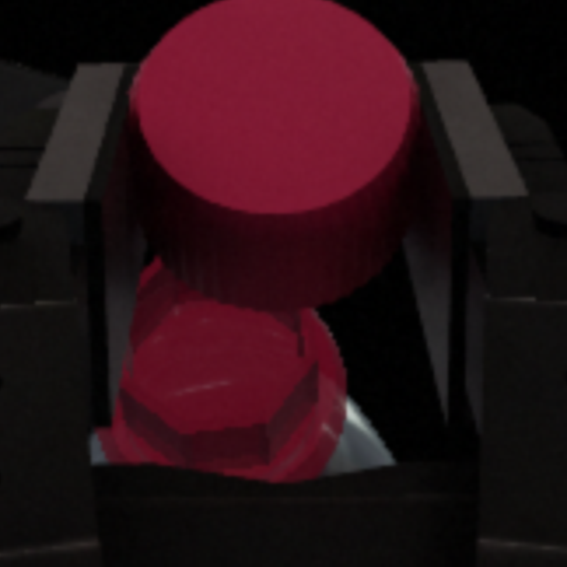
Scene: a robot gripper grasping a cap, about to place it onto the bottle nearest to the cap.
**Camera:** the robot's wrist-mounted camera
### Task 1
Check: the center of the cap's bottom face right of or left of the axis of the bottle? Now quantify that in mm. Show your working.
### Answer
Leading end at [274, 183], bottle at [213, 331]
Gap along the axis ≈ 22.7 mm
Pushed straight on, it lands at [277, 283]
Its miss has a component of 66.8 px right
Scale that way ≈ 8.46 px/mm
Offset = 66.8 / 8.46 = 7.9 mm
Final answer: right, 7.9 mm
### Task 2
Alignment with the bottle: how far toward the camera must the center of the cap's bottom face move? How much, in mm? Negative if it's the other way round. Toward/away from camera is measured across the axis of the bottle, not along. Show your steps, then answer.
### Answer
Leading end at [274, 183], bottle at [213, 331]
Gap along the axis ≈ 22.7 mm
Pushed straight on, it lands at [277, 283]
Its miss has a component of 42.9 px away from the camera
Scale that way ≈ 7.85 px/mm
Offset = 42.9 / 7.85 = 5.5 mm
Final answer: 5.5
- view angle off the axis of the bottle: 26 deg
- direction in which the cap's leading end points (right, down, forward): [0.01, 0.69, 0.73]
